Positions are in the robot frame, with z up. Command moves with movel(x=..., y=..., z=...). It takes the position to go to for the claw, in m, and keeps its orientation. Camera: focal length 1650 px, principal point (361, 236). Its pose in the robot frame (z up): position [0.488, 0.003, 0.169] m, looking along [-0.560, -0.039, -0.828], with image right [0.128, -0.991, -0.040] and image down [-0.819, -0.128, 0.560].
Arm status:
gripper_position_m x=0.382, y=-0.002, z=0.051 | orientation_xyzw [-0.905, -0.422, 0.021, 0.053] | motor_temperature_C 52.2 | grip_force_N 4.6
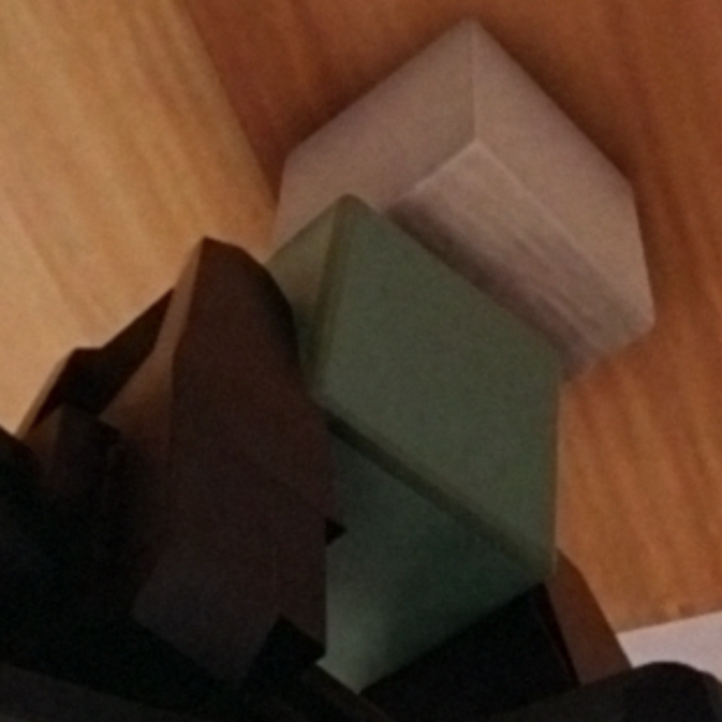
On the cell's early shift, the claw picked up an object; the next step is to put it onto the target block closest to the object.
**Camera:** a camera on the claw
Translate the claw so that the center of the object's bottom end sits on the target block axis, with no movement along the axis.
movel(x=0.382, y=-0.012, z=0.051)

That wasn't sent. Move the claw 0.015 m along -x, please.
movel(x=0.367, y=-0.002, z=0.051)
